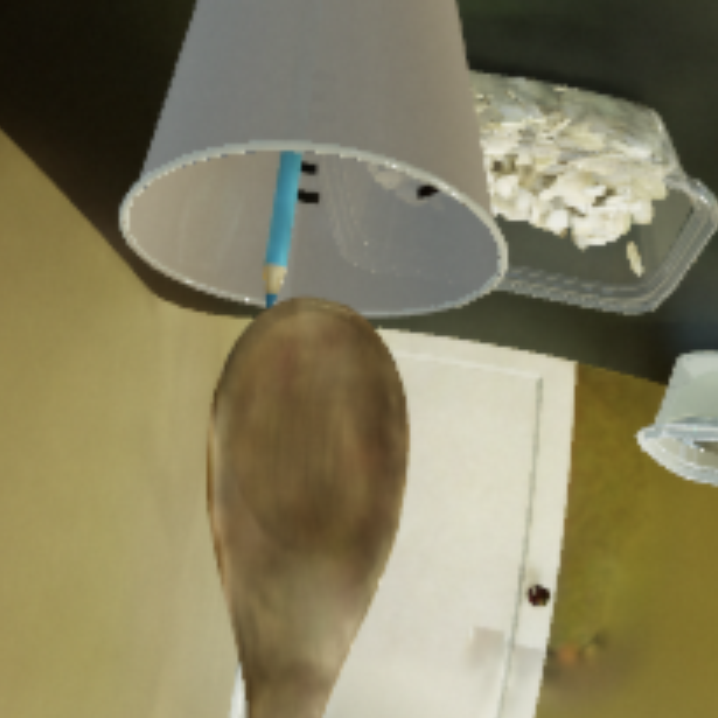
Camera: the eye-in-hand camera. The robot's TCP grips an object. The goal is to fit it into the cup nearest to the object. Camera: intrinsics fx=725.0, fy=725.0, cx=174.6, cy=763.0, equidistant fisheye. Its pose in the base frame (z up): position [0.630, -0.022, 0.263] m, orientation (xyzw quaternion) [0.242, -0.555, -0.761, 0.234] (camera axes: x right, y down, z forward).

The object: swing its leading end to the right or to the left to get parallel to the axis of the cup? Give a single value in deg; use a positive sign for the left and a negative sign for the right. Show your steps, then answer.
Leading end at [322, 302]
50 mm back along its center line: [311, 501]
If it were straight, that would be at [301, 505]
The difference has a component of 8.9 px to the right
At about 4.51 px/mm, that's 8.9 / 4.51 = 2.0 mm
Its rear end leans asin(2.0 / 50) = 2° that way, so its leading end points to the left
Answer: -2
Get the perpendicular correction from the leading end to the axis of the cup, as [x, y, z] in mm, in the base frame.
[-7.6, 11.6, 0.0]
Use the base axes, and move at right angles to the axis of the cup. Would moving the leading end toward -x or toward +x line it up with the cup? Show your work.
Move to the right ≈ -3.5 mm, along [-0.67, -0.74, 0.00]
Move away from the viewer ≈ 13.4 mm, along [-0.74, 0.67, 0.00]
x: -3.5 × -0.67 + 13.4 × -0.74 = -7.6 mm
Answer: -x
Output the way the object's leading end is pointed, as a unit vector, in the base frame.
[-0.07, 0.12, -0.99]
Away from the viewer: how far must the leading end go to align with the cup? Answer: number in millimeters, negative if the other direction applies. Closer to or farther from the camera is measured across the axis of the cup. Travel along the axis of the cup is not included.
+13.4
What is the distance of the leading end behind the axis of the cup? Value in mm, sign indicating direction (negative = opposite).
-13.4
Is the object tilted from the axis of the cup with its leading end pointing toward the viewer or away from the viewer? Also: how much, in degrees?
Away, 7 deg
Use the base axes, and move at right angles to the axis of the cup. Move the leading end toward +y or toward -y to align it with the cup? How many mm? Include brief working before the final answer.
Move to the right ≈ -3.5 mm, along [-0.67, -0.74, 0.00]
Move away from the viewer ≈ 13.4 mm, along [-0.74, 0.67, 0.00]
y: -3.5 × -0.74 + 13.4 × 0.67 = 11.6 mm
Answer: +y, 11.6 mm
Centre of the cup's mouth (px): [312, 249]
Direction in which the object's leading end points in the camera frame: [0.09, -0.99, -0.14]
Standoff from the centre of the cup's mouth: 21.0 mm
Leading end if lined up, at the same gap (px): [306, 320]
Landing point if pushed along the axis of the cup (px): [328, 227]
